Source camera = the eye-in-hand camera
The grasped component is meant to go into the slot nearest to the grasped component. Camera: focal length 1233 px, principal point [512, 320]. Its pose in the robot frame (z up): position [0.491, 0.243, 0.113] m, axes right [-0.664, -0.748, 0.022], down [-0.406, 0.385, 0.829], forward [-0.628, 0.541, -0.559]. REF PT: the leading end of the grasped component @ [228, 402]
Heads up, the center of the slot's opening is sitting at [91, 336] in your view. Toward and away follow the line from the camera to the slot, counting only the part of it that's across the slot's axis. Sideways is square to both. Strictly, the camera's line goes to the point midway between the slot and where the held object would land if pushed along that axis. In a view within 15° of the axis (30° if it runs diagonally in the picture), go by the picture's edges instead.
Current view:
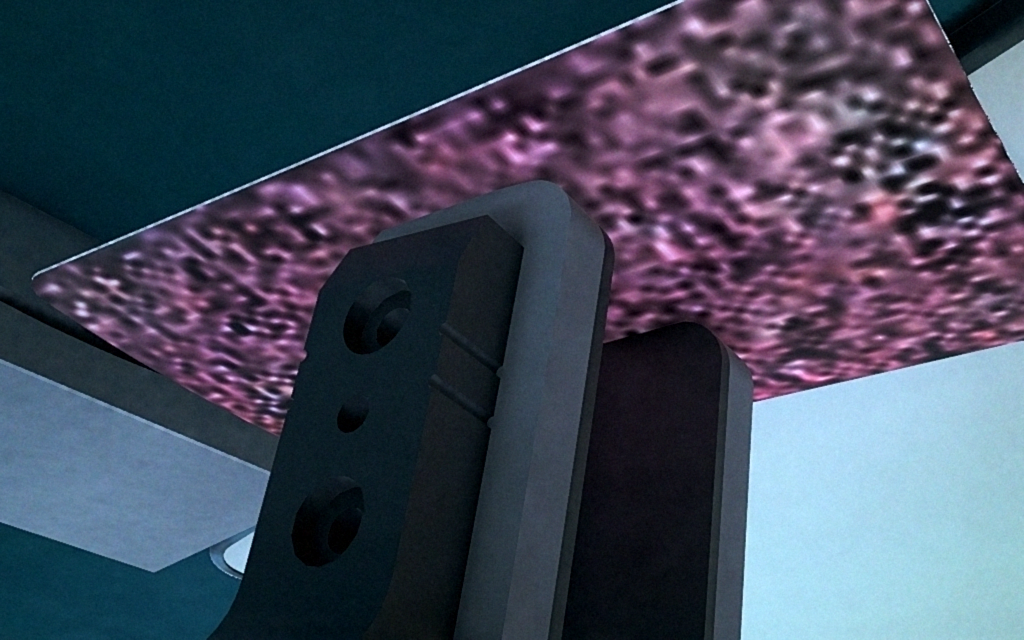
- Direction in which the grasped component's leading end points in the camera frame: [-0.82, 0.24, 0.52]
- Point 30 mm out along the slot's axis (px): [223, 247]
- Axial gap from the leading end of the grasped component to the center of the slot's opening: 35 mm
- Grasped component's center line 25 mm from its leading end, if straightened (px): [379, 318]
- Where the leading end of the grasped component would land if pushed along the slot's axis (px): [59, 497]
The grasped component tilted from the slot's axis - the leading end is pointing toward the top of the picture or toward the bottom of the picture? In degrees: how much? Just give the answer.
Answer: 9° up
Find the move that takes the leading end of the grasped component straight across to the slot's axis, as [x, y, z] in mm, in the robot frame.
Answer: [0.1, 0.0, -24.8]
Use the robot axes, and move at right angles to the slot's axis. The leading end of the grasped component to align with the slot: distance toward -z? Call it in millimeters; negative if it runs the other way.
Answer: 25
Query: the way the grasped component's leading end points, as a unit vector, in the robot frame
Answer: [0.12, 0.99, -0.11]
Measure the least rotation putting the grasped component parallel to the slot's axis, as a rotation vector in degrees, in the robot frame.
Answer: [6, 0, 7]
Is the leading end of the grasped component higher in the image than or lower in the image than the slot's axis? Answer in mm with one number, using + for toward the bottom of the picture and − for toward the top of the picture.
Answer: 16
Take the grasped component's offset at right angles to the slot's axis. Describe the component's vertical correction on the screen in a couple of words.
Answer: Move it up
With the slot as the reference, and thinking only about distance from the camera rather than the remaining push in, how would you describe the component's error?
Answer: Closer to the camera than the target
